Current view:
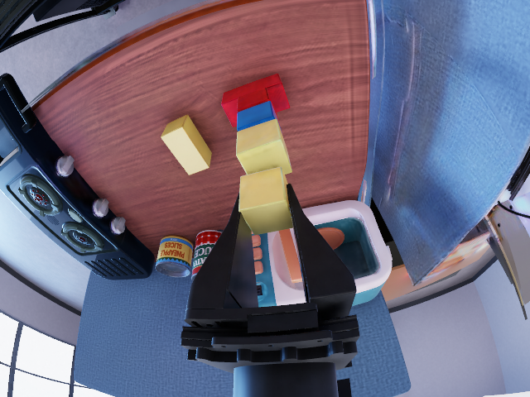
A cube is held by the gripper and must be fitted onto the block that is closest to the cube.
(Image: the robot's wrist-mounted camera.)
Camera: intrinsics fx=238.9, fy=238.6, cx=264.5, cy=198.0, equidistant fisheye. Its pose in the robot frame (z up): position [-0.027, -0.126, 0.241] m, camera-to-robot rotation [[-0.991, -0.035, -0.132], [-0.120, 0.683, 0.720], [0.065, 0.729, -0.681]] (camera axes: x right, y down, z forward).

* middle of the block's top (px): (265, 163)
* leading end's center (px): (267, 185)
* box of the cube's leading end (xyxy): [239, 165, 291, 202]
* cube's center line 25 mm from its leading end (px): (268, 214)
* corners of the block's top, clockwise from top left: (234, 154), (281, 139), (293, 172), (251, 185)
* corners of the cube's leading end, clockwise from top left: (239, 175), (282, 165), (291, 194), (254, 202)
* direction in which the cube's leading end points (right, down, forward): [-0.03, -0.76, 0.65]
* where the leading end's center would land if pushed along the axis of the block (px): (266, 182)

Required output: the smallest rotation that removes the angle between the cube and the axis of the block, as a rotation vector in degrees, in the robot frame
[3, -2, 0]

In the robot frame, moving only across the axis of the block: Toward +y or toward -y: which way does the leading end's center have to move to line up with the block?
-y

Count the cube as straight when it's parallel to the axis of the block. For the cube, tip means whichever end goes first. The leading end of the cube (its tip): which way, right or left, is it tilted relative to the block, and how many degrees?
Right, 2°

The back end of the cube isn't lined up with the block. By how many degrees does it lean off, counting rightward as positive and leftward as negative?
-2°

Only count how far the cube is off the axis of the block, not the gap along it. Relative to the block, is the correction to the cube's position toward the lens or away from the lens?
Toward the lens

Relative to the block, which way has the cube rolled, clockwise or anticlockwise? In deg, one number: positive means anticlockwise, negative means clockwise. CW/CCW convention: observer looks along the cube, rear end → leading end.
-2
